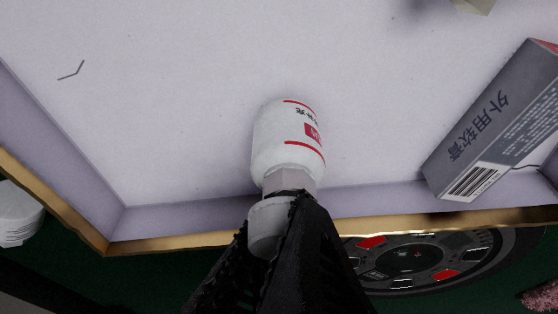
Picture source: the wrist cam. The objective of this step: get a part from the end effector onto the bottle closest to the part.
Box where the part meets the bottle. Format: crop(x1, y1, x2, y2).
crop(210, 160, 320, 270)
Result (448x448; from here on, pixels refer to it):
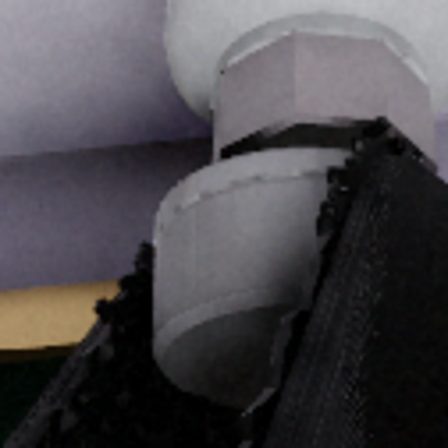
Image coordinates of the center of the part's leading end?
x=299, y=220
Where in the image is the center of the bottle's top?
x=323, y=185
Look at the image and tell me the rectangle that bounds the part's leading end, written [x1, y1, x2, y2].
[155, 144, 442, 283]
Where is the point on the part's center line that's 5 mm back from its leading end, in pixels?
x=300, y=264
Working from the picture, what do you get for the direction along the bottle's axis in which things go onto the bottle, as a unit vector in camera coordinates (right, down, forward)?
[-0.01, -0.70, 0.71]
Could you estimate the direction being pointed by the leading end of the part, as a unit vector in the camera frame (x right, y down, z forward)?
[-0.02, -0.77, 0.64]
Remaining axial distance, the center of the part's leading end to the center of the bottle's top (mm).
3.2 mm
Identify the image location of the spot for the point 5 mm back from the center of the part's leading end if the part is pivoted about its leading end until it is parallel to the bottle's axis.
x=300, y=262
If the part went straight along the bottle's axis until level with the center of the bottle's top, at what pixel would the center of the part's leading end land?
x=298, y=195
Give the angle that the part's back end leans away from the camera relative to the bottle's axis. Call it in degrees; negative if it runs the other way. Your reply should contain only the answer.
5.9
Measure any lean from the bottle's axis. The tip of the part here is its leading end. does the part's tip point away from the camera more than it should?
no
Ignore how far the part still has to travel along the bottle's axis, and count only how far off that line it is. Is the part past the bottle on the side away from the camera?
Yes
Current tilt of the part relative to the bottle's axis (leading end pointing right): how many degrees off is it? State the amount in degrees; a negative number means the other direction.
-0.7
